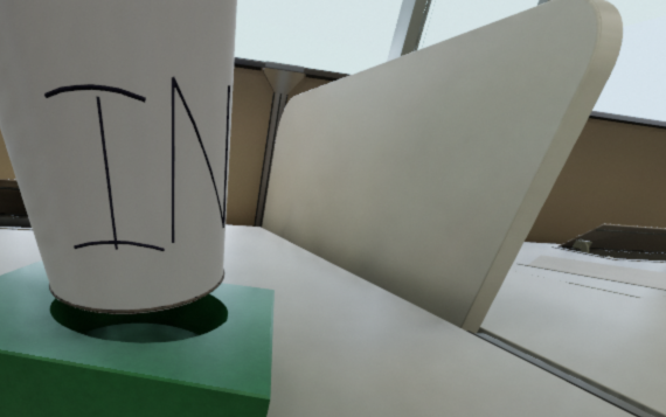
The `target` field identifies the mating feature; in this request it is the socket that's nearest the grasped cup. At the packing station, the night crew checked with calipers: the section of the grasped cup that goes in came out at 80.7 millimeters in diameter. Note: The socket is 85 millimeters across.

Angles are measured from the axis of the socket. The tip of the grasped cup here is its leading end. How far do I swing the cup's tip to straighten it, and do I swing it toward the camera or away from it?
5°, toward the camera

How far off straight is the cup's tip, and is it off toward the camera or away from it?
5°, away from the camera

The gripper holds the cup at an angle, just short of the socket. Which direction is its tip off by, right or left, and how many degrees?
Right, 6 degrees

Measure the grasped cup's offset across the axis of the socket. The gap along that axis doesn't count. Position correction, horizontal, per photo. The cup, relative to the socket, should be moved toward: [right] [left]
Right

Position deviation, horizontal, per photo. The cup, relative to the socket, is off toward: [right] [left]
Left

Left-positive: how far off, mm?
1.4 mm
